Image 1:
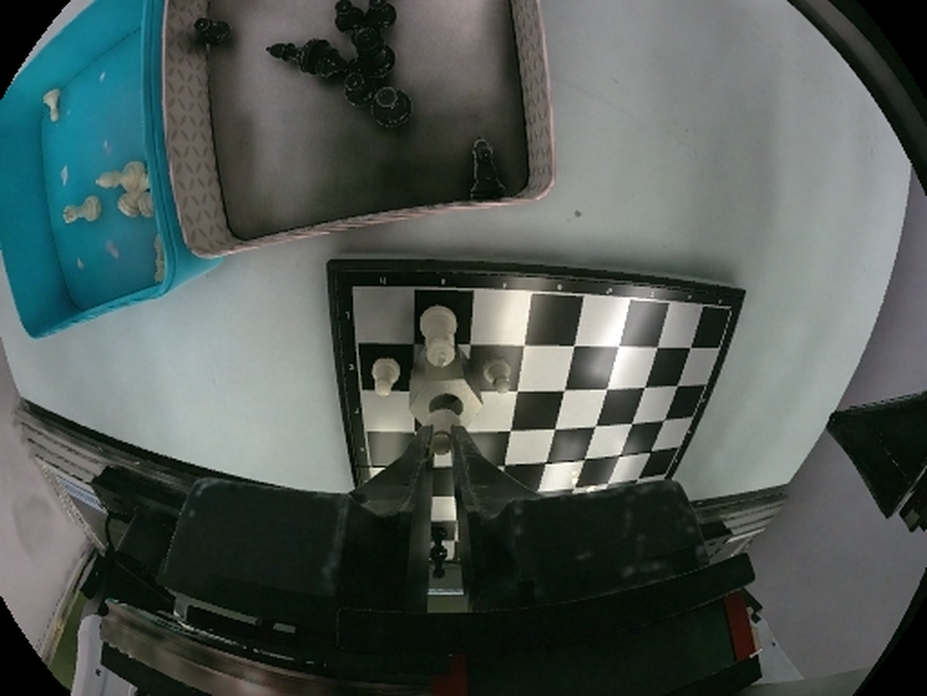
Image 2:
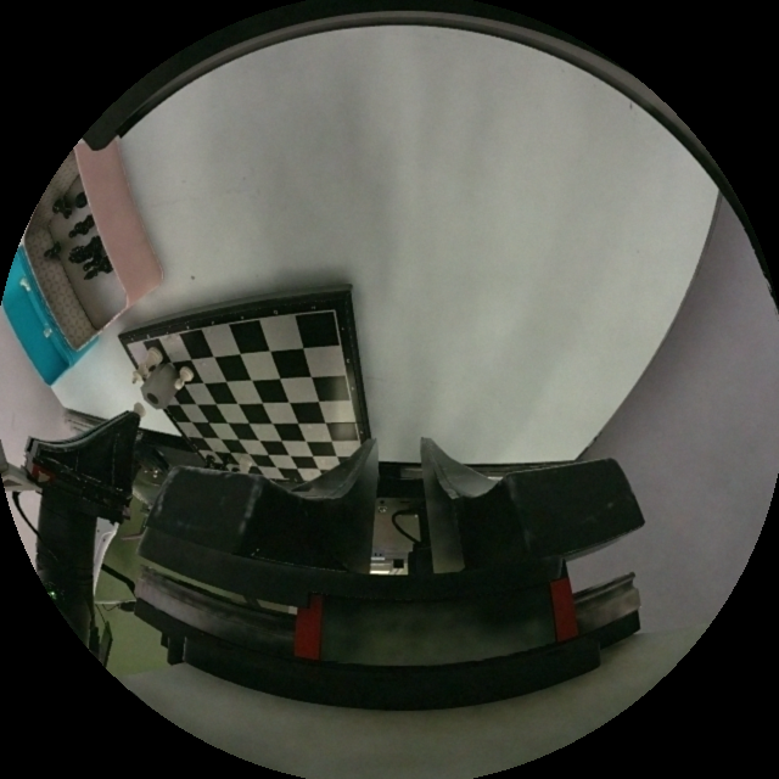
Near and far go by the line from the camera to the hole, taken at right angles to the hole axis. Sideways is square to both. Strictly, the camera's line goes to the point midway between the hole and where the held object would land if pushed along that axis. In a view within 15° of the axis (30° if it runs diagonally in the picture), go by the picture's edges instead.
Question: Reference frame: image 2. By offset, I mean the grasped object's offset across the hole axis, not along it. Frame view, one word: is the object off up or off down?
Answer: up
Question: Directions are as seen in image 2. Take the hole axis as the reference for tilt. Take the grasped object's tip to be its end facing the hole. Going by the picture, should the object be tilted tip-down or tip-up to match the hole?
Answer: tip-up
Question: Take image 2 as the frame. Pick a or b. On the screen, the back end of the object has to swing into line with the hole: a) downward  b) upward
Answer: a
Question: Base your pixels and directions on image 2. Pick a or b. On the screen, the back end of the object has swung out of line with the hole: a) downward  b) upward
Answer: b
